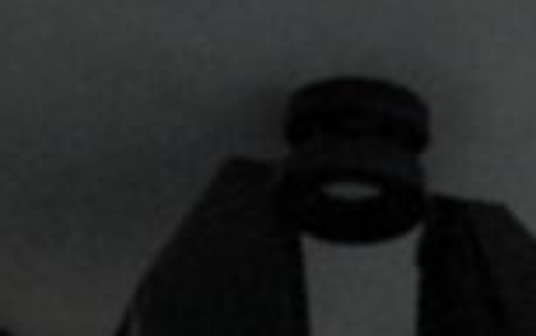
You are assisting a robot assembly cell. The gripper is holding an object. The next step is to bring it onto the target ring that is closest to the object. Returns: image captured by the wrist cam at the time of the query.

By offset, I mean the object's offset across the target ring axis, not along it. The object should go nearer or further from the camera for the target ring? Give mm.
Further, 2 mm.
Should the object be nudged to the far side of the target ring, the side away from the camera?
Yes
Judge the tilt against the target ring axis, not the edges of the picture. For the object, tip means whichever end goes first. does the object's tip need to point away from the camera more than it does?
no
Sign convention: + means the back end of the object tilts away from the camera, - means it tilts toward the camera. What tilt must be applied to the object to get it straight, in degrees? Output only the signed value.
+7
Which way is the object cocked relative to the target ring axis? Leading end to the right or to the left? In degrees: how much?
Left, 1 deg
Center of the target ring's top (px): [356, 139]
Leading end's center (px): [351, 176]
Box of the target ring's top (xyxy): [282, 104, 430, 172]
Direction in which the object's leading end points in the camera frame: [0.06, -0.71, 0.71]
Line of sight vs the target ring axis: 63 deg
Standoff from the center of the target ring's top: 0.3 cm
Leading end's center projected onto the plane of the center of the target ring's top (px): [353, 128]
